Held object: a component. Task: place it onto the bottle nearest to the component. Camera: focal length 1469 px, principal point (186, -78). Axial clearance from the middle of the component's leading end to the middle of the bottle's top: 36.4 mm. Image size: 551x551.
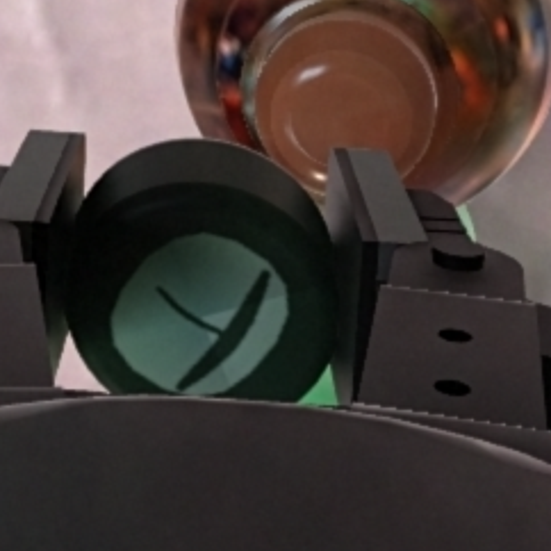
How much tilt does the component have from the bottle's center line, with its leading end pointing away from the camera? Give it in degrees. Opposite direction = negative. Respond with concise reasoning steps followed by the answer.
Leading end at (201, 249)
10 mm back along its center line: (199, 290)
If it were straight, that would be at (186, 281)
The difference has a component of 3.8 px away from the camera
At about 8.33 px/mm, that's 3.8 / 8.33 = 0.5 mm
Its tail end leans asin(0.5 / 10) = 3° that way, so its leading end points towards the camera
Answer: -3

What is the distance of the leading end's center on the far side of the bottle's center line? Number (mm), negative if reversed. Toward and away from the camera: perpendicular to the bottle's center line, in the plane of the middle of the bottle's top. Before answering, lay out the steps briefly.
Leading end at (201, 249), bottle at (340, 120)
Gap along the axis ≈ 36.4 mm
Pushed straight on, it lands at (244, 156)
Its miss has a component of 68.3 px away from the camera
Scale that way ≈ 6.76 px/mm
Offset = 68.3 / 6.76 = 10.1 mm
Answer: 10.1

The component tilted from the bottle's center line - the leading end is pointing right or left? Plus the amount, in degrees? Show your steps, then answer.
Leading end at (201, 249)
10 mm back along its center line: (199, 290)
If it were straight, that would be at (186, 281)
The difference has a component of 14.9 px right
At about 8.96 px/mm, that's 14.9 / 8.96 = 1.7 mm
Its tail end leans asin(1.7 / 10) = 10° that way, so its leading end points left
Answer: Left, 10°
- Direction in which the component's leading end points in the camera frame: [0.04, -0.24, 0.97]
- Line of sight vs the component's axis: 27°
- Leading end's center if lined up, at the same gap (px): (316, 207)
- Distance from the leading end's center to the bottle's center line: 14.9 mm
